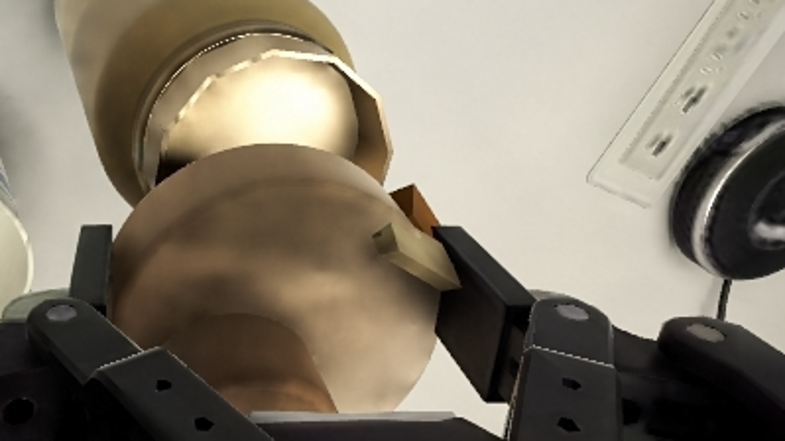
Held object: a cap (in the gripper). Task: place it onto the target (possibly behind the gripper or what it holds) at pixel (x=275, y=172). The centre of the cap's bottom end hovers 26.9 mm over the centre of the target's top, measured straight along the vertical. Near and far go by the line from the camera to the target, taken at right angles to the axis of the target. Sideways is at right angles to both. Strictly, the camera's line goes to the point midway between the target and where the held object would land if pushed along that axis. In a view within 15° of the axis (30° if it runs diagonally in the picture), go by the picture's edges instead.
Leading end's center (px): (257, 289)
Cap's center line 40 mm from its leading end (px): (305, 394)
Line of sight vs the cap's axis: 33.1°
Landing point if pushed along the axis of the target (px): (226, 236)
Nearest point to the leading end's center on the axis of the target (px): (314, 217)
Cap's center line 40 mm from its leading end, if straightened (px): (322, 399)
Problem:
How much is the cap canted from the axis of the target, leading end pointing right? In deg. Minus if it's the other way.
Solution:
2.9
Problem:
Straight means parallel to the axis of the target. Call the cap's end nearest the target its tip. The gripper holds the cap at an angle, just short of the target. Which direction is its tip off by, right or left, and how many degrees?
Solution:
Right, 2.9 degrees
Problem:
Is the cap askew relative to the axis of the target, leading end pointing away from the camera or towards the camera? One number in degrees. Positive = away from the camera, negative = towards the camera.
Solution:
4.8
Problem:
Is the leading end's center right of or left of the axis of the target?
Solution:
Left
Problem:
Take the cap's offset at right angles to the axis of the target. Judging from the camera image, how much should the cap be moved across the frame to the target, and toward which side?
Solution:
21 mm toward the right
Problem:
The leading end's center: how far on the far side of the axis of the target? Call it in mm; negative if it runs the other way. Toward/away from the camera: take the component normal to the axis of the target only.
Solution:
8
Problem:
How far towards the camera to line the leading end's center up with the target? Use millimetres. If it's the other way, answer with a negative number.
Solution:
8
